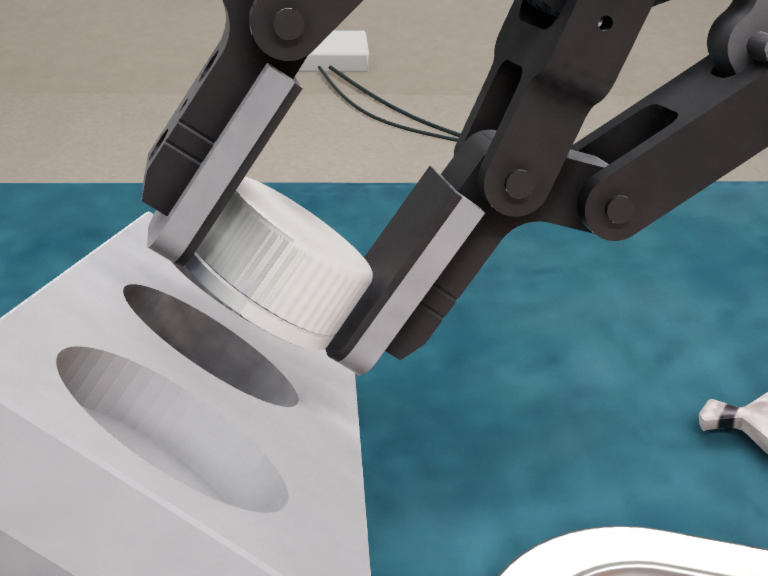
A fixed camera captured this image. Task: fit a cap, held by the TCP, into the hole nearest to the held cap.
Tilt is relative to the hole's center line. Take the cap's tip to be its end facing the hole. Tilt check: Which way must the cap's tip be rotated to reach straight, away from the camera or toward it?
The tip must be rotated 4° toward the camera.
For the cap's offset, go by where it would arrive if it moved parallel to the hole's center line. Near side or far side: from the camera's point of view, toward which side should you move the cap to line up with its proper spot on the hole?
Far side
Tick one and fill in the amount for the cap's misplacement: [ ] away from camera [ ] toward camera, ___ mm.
Toward camera, 3.1 mm
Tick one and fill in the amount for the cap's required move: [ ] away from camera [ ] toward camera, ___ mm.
Away from camera, 3.1 mm
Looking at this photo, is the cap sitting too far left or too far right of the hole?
It's sitting too far right.
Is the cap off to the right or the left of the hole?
It's off to the right.
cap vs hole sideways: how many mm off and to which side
1.1 mm, right
